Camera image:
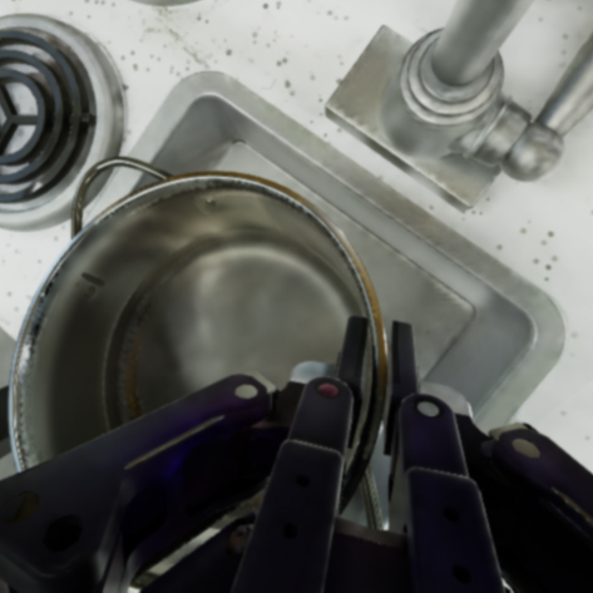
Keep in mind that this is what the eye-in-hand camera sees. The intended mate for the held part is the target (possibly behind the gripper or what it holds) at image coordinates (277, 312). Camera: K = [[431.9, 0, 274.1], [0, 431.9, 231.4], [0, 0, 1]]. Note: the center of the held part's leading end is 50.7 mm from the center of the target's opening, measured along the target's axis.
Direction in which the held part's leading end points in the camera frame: [0.26, 0.36, 0.90]
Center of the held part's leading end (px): [241, 364]
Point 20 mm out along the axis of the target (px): [271, 319]

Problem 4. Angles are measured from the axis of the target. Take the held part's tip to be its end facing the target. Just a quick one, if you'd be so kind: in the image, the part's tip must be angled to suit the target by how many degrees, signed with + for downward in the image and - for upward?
-20°

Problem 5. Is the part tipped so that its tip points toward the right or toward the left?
Its tip points toward the right.

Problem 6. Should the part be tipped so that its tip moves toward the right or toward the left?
Its tip should move toward the left.
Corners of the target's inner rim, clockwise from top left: [202, 84], [548, 327], [358, 559], [56, 301]
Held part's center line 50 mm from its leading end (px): [193, 353]
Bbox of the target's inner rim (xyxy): [56, 84, 548, 559]

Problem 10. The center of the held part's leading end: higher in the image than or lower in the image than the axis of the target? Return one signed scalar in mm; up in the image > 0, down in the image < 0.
-14.6

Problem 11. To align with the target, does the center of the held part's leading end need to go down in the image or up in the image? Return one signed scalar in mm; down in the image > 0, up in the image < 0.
-14.6
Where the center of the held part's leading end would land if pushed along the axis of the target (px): [264, 338]
